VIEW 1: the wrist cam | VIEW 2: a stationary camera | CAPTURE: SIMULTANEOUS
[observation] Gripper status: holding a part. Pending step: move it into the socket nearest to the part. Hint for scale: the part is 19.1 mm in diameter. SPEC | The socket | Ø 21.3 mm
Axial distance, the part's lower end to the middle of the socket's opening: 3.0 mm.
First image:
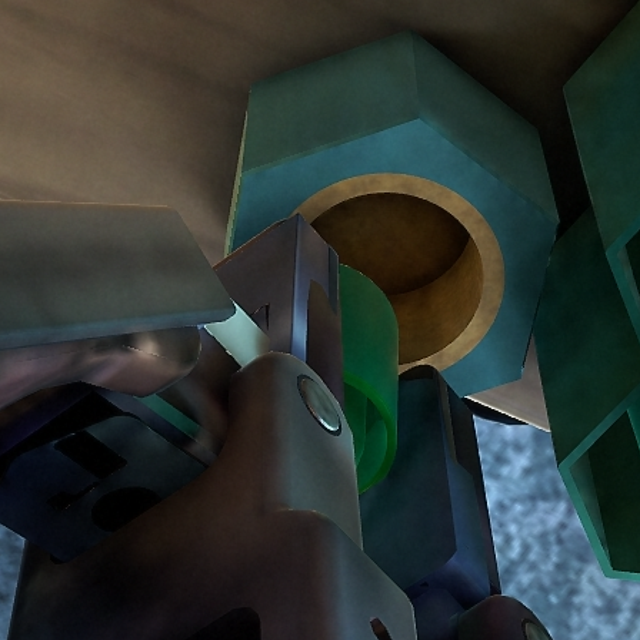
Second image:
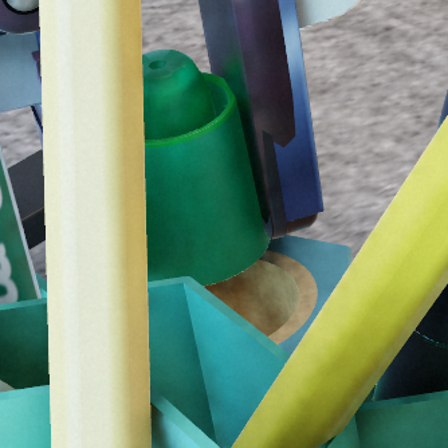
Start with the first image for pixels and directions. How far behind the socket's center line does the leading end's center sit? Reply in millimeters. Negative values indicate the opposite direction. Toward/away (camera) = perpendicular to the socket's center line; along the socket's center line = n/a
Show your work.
The first image: leading end at (309, 336), socket at (385, 281)
The second image: leading end at (196, 246), socket at (214, 305)
Let g be the gap along the axis, d the offset away from the first image's camera, and s the offset to the right in the first image
s ≈ -8.2 mm
In the first image it looks 5.5 mm out along the axis: 0.47 g + 0.88 d + 0.04 s = 5.5
In the second image it looks 7.8 mm out along the axis: 0.83 g + 0.26 d - 0.49 s = 7.8
Solving: g = 3.0 mm, d = 5.0 mm
Answer: +5.0
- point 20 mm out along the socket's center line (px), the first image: (389, 377)
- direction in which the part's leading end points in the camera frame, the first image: [-0.04, -0.43, 0.90]
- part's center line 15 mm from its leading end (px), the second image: (175, 146)
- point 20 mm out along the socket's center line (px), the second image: (186, 169)
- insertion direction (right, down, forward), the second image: [0.20, 0.83, 0.52]
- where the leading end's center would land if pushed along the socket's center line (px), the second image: (200, 266)
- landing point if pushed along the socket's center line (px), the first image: (309, 322)
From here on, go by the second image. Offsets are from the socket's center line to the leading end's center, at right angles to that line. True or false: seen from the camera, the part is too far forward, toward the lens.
False
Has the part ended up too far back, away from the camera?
Yes
